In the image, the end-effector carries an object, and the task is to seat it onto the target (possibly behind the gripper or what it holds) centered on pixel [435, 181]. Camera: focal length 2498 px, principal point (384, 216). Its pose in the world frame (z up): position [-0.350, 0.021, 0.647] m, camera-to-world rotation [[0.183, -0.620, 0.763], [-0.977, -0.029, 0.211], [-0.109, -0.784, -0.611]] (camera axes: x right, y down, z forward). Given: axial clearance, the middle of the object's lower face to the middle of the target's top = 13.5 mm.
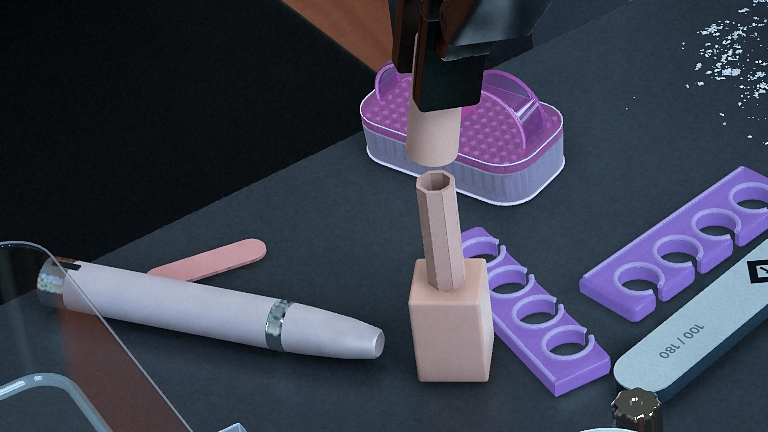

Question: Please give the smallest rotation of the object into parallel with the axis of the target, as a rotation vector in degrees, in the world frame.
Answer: [-9, 0, 0]

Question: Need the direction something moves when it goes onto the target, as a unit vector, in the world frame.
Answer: [0.00, 0.00, -1.00]

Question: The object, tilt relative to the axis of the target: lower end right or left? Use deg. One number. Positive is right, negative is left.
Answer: -9

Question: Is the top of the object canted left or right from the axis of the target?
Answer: right

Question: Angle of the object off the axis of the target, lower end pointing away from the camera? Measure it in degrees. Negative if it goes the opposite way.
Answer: 2

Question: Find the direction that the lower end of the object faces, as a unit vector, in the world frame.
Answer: [-0.01, 0.16, -0.99]
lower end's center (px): (431, 150)
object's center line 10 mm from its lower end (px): (433, 127)
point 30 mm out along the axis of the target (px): (426, 111)
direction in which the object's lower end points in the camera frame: [-0.05, 0.77, 0.63]
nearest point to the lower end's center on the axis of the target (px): (431, 150)
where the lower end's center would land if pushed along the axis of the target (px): (435, 181)
